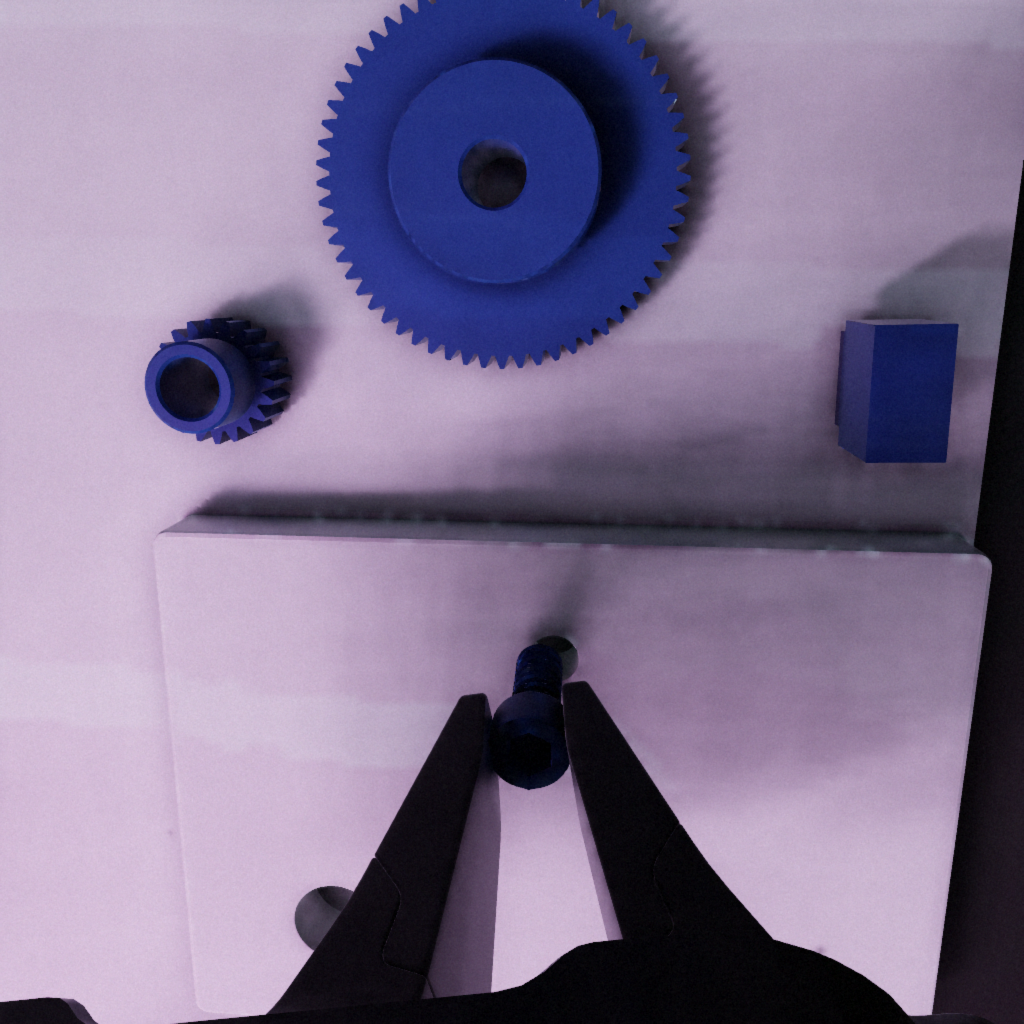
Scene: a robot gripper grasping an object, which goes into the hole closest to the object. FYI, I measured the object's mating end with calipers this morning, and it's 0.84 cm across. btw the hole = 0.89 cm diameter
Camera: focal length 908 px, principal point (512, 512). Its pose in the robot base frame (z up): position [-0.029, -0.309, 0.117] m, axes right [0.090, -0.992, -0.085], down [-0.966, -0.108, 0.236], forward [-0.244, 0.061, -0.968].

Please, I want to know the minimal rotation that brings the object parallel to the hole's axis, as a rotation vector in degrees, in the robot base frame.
[-1, 5, 0]
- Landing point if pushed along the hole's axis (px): (540, 656)
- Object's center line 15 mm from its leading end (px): (534, 706)
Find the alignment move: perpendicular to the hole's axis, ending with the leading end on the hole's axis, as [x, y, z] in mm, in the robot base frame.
[-0.2, -2.4, 0.0]
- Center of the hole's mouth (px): (553, 659)
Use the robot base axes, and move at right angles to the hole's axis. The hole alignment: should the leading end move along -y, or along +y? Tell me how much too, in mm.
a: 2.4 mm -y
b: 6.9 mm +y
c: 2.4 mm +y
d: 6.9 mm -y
a
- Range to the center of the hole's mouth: 16.9 cm
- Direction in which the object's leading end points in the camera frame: [0.08, -0.32, 0.94]
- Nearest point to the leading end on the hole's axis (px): (552, 665)
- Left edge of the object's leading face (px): (516, 660)
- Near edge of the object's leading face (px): (542, 642)
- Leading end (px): (539, 663)
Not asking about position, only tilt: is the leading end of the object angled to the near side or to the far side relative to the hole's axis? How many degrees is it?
5.0° to the near side
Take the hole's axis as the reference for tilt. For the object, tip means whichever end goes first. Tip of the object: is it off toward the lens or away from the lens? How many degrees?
Toward the lens, 5.0°
